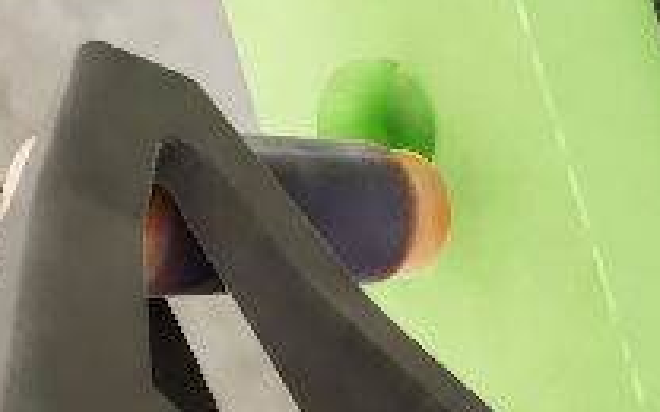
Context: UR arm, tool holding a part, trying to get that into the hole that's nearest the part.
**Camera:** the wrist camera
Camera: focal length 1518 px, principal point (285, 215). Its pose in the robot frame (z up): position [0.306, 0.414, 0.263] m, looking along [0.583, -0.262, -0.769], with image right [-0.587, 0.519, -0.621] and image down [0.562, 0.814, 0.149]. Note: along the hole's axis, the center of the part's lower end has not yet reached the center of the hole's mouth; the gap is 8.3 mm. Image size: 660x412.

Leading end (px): (400, 214)
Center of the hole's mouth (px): (374, 128)
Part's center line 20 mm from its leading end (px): (297, 213)
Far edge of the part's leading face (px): (350, 224)
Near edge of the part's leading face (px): (452, 203)
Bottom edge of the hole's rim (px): (389, 200)
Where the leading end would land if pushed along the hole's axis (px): (435, 204)

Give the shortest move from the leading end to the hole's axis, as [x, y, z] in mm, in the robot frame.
[1.3, -13.6, 0.0]

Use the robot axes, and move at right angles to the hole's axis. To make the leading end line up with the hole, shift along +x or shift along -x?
+x

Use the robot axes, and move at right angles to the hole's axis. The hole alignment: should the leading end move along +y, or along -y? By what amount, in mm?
13.6 mm -y

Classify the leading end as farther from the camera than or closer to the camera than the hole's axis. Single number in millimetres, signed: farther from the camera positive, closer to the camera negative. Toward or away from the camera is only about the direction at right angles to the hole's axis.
-7.1

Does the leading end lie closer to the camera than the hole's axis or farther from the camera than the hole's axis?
Closer

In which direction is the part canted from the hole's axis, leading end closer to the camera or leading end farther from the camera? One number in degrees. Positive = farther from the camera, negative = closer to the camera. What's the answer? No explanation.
-1

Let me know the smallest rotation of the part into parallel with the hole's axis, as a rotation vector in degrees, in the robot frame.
[-9, 3, 0]

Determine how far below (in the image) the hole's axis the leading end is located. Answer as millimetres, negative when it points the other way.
+11.7

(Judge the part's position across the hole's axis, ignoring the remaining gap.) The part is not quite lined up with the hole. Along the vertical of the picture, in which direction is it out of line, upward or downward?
Downward

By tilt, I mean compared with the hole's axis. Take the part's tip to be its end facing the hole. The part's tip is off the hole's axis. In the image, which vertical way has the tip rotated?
Down
